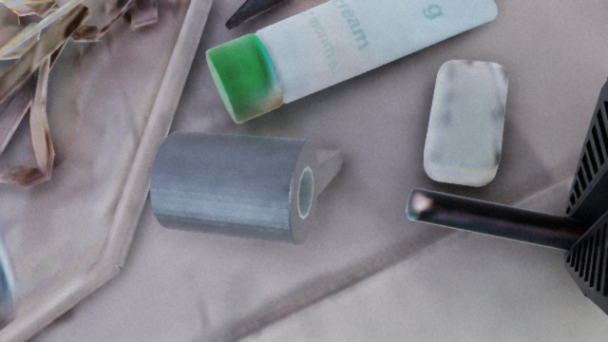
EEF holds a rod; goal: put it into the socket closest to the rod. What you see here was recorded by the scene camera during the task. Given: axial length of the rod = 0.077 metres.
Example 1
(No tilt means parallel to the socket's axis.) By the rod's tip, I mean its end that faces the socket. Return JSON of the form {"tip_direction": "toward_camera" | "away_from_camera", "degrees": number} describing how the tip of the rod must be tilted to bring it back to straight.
{"tip_direction": "away_from_camera", "degrees": 10}
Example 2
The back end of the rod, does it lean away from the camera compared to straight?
Yes
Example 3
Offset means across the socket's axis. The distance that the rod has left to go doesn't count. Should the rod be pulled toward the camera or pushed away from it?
pulled
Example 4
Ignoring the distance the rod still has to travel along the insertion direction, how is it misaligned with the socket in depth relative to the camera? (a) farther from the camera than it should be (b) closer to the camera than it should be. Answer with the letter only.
a
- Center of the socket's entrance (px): (305, 192)
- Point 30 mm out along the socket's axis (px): (406, 202)
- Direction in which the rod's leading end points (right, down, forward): [-0.98, -0.19, 0.09]
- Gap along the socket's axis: 30 mm
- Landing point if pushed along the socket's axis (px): (312, 193)
